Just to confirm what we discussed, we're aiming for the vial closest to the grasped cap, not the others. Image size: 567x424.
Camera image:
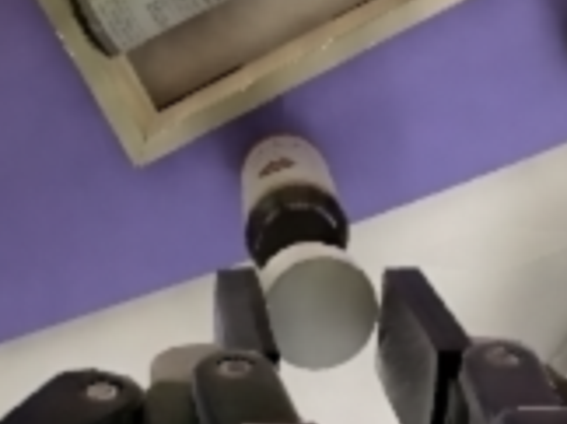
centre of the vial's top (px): [300, 249]
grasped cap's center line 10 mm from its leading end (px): [317, 309]
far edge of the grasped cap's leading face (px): [319, 345]
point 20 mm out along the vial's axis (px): [307, 281]
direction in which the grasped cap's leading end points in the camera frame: [0.03, -0.14, 0.99]
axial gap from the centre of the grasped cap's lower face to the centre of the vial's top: 28 mm
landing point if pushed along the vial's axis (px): [298, 248]
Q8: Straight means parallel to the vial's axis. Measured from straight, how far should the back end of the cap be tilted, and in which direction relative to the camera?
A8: 5°, away from the camera
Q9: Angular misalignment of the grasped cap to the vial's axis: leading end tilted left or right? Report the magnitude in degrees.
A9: left, 6°
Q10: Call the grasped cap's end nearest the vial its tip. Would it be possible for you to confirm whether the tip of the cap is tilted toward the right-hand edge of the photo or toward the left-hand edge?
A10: It is tilted toward the left-hand edge.
